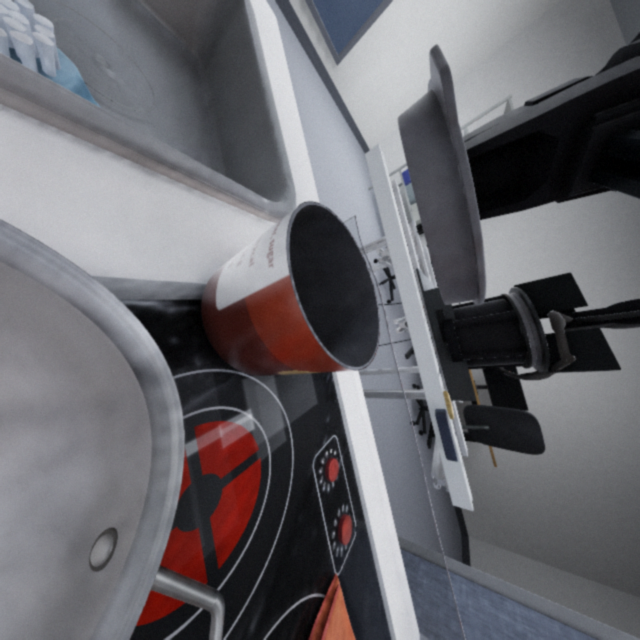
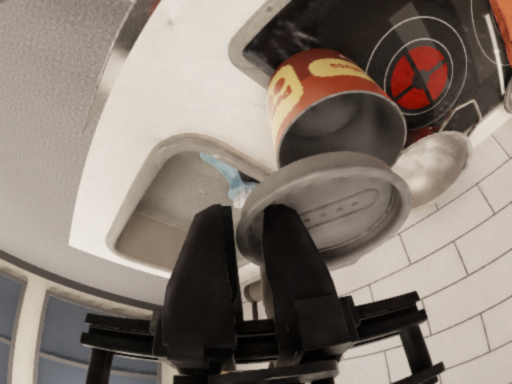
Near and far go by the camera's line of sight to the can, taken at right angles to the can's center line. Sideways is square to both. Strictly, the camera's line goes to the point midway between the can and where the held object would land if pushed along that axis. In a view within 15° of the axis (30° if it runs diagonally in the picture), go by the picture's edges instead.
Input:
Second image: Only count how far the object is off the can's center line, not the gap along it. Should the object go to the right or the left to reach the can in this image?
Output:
The right

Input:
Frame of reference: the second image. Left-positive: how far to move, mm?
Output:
-18.1 mm
